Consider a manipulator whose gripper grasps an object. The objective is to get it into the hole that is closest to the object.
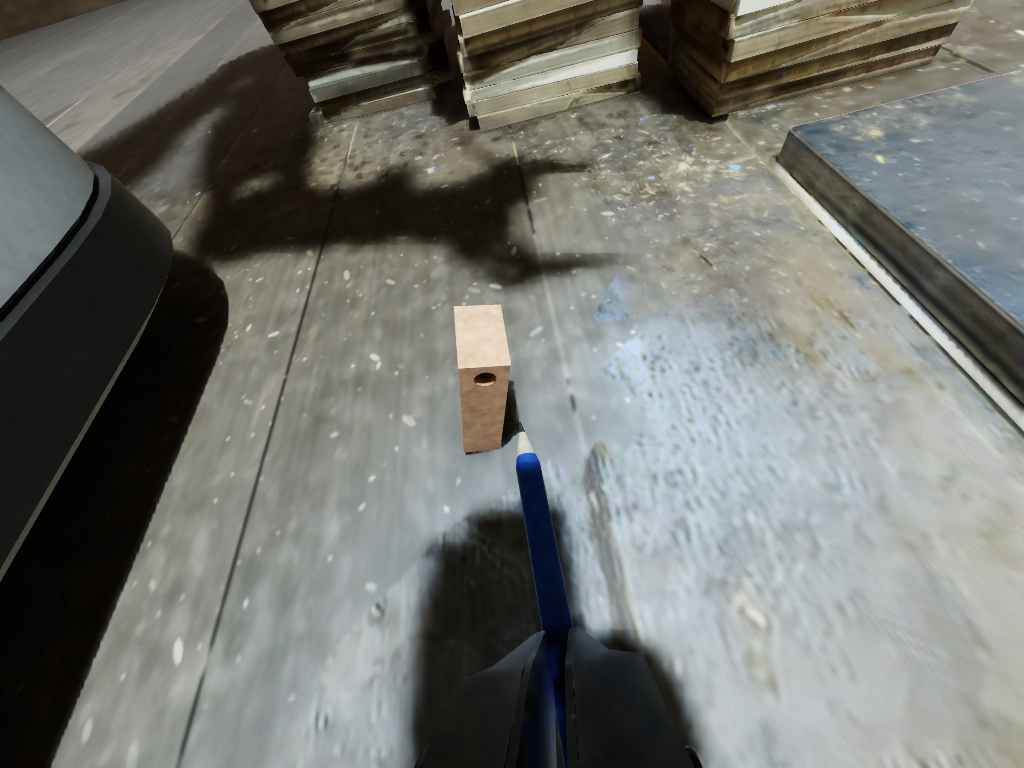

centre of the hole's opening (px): (485, 379)
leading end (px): (520, 422)
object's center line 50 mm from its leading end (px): (552, 597)
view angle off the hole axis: 55.0 degrees
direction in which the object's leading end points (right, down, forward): [-0.15, -0.82, 0.55]
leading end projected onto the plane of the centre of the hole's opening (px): (510, 363)

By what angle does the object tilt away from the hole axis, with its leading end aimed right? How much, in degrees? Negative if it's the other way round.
-0.6

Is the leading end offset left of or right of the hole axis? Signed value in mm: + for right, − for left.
10

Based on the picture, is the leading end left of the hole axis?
no

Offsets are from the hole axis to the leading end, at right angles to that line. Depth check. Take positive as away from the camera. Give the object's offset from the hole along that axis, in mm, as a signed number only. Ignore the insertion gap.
-8

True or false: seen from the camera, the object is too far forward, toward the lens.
True
